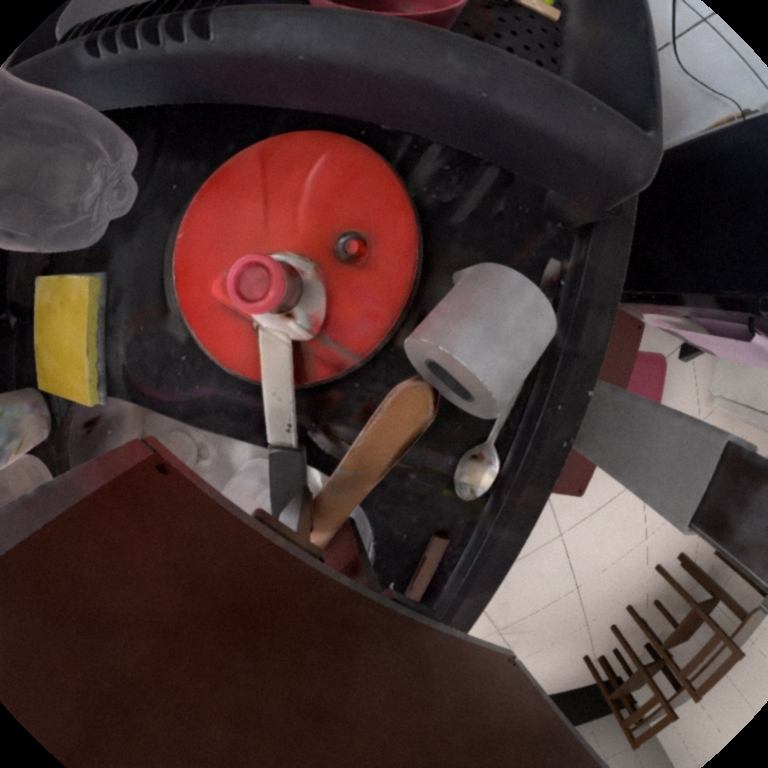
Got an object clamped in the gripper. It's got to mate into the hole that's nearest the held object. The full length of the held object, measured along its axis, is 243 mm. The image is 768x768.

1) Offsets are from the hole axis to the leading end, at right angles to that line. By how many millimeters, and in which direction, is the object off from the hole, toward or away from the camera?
11.1 mm away from the camera

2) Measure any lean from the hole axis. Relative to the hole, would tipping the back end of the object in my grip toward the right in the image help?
No

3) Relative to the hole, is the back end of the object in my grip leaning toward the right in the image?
Yes

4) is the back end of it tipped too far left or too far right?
right

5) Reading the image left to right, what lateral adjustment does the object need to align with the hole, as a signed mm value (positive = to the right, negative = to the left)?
+7.3 mm

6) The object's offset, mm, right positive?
-7.3 mm

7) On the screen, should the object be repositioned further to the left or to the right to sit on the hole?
It should be repositioned further to the right.
